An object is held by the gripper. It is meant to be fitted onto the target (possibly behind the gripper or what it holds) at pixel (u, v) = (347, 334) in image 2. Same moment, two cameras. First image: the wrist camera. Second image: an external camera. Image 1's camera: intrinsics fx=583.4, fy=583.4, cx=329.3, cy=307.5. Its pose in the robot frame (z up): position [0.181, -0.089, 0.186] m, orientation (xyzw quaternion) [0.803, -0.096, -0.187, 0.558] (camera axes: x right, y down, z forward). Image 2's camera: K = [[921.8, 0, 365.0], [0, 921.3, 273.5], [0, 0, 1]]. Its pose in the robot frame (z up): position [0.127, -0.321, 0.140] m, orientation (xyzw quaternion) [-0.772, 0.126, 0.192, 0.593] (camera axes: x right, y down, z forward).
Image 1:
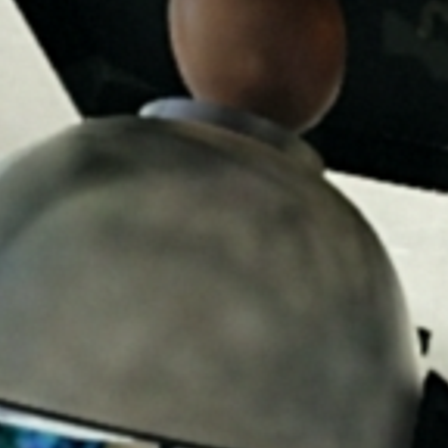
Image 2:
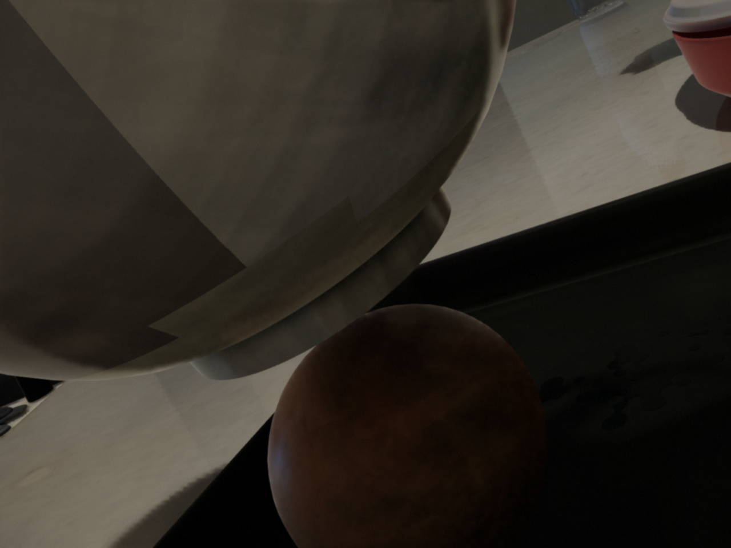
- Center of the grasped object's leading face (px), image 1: [235, 150]
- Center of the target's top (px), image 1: [242, 115]
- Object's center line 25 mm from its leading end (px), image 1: [207, 248]
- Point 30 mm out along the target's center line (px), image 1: [211, 223]
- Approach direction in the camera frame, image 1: [0.19, -0.93, 0.31]
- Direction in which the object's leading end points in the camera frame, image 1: [0.23, -0.96, 0.15]
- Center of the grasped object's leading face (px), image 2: [320, 278]
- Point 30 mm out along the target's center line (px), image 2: [254, 158]
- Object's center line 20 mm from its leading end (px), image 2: [243, 169]
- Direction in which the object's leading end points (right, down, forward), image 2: [0.53, 0.78, 0.33]
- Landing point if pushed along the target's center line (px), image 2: [349, 334]
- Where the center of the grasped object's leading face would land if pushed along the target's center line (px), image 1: [244, 116]
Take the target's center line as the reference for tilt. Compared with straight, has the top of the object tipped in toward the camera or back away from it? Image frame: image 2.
It has tipped 6 degrees in toward the camera.
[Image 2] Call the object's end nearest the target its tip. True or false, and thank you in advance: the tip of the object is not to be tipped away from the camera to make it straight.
True
